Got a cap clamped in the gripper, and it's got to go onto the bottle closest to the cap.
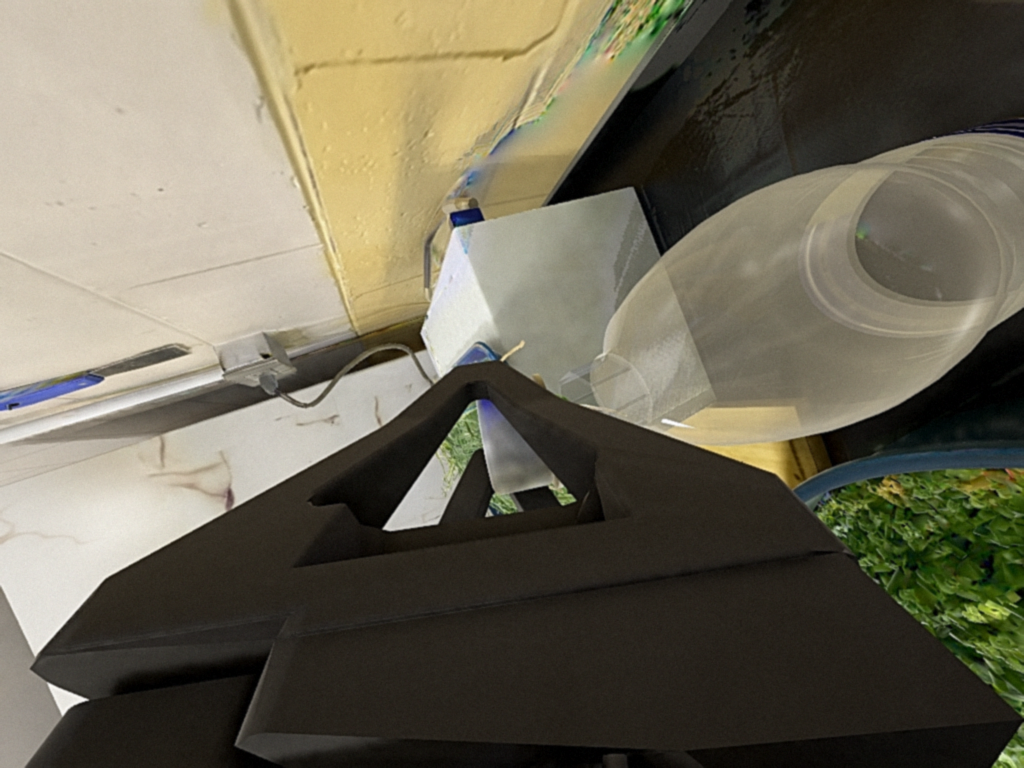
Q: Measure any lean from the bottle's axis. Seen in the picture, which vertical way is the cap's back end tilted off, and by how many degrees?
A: Up, 15°
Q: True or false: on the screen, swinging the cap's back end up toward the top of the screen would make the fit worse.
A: True
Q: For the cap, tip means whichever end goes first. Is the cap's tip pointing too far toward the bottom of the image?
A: Yes
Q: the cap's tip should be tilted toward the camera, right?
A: no
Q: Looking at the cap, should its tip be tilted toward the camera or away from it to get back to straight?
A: away
